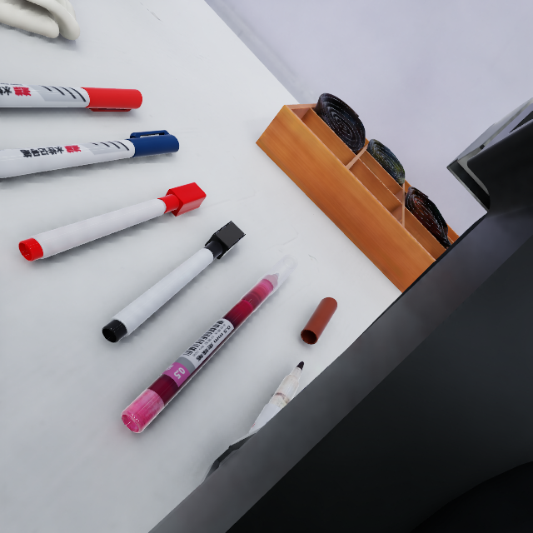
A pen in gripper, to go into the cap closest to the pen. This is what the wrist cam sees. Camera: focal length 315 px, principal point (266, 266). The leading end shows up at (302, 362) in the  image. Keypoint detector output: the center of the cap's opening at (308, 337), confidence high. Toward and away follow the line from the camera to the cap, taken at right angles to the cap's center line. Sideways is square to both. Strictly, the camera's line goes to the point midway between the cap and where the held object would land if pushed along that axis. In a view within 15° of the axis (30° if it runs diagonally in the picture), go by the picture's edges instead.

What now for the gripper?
Move the pen 0.0043 m left. Then push it straight in.
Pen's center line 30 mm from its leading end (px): (280, 401)
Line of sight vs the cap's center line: 40°
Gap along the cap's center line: 0.0193 m
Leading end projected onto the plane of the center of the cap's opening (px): (314, 342)
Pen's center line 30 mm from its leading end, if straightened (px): (279, 401)
